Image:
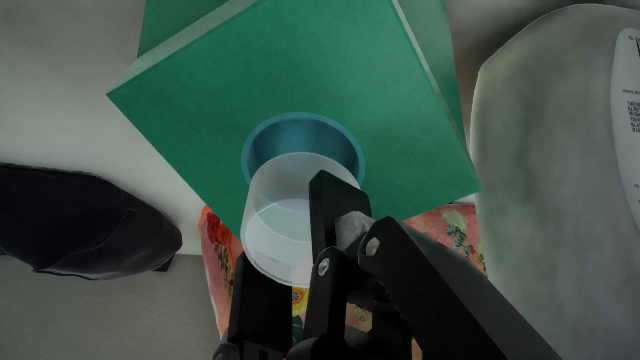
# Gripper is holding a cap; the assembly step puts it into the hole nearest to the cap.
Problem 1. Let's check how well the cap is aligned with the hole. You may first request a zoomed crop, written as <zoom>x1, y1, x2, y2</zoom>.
<zoom>180, 70, 400, 290</zoom>
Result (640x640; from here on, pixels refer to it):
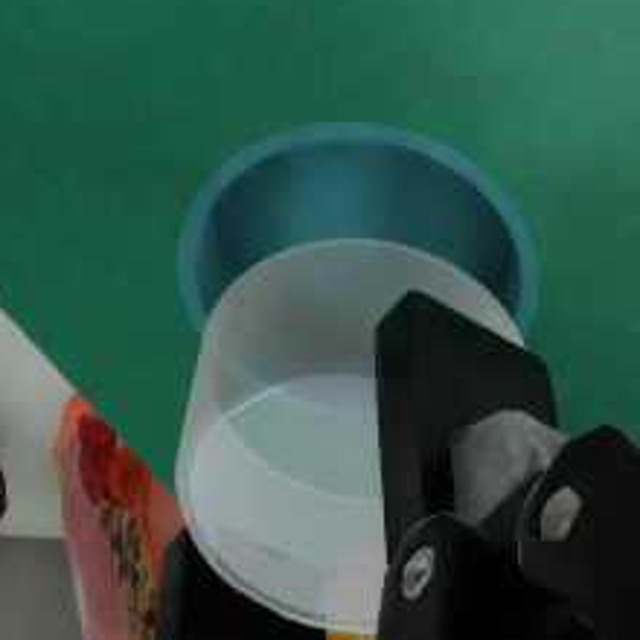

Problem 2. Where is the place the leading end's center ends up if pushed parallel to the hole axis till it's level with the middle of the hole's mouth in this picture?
(372, 311)

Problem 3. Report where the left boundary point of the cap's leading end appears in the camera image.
(198, 358)

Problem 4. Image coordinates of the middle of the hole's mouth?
(357, 283)

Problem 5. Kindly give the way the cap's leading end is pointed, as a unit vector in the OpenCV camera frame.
[0.06, -0.58, 0.81]

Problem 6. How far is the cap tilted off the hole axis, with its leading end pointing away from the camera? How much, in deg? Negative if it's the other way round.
1

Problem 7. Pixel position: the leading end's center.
(365, 379)

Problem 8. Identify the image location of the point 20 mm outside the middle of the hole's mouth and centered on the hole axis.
(347, 371)

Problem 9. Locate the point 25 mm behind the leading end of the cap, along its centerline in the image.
(348, 505)

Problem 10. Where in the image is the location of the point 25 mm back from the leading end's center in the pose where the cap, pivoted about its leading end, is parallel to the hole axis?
(352, 509)

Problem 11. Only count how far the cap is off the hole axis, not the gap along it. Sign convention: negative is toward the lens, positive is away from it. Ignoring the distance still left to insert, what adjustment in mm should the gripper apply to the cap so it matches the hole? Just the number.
-5

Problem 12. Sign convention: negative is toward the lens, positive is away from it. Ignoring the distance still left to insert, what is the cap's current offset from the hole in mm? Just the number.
5
